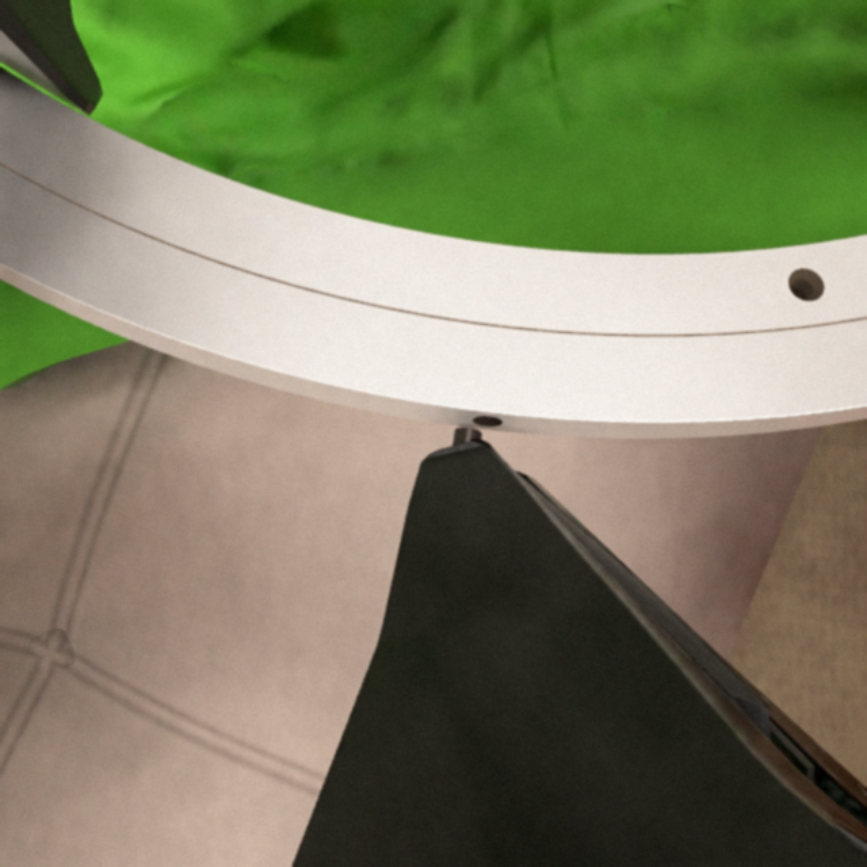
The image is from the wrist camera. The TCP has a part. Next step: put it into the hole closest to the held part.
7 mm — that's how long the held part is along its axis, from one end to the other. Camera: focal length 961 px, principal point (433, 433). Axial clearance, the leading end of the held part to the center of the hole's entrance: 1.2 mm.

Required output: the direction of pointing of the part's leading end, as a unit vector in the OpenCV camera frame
[0.13, -0.94, 0.32]
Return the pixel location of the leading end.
(468, 432)
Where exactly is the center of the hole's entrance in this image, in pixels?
(487, 421)
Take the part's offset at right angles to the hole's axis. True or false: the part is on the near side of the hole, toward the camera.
False
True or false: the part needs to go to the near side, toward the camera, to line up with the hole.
True
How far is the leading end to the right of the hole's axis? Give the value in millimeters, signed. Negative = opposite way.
-2.7
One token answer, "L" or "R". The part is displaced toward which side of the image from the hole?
L
